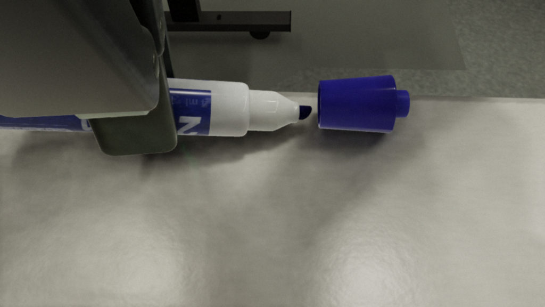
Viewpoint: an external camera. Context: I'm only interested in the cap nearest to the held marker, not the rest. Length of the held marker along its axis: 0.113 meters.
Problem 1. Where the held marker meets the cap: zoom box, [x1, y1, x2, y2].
[220, 60, 340, 180]
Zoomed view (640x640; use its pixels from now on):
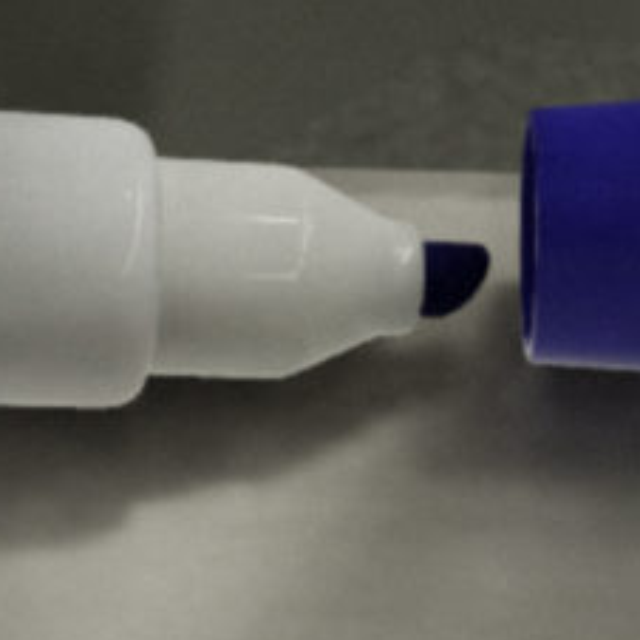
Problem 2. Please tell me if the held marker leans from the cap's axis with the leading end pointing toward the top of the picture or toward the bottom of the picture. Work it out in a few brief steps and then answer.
Leading end at [485, 268]
20 mm back along its center line: [170, 252]
If it were straight, that would be at [166, 270]
The difference has a component of 17.7 px toward the top of the picture
At about 16.37 px/mm, that's 17.7 / 16.37 = 1.1 mm
Its back end leans asin(1.1 / 20) = 3° that way, so its leading end points toward the bottom of the picture
Answer: down
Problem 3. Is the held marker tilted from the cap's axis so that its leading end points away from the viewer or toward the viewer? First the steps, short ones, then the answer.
If it were straight, the held marker would be seen about 87° from end-on
It's seen about 72° from end-on
Its back end leans 87 - 72 = 15° toward the viewer, so its leading end points away from the viewer
Answer: away
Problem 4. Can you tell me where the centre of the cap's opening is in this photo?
[528, 236]
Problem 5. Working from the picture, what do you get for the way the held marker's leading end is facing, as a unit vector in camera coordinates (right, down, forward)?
[0.98, 0.02, 0.22]
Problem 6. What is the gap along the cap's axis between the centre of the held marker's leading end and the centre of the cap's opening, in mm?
2.5 mm
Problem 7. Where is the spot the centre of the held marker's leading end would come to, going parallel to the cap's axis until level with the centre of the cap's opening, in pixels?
[525, 268]
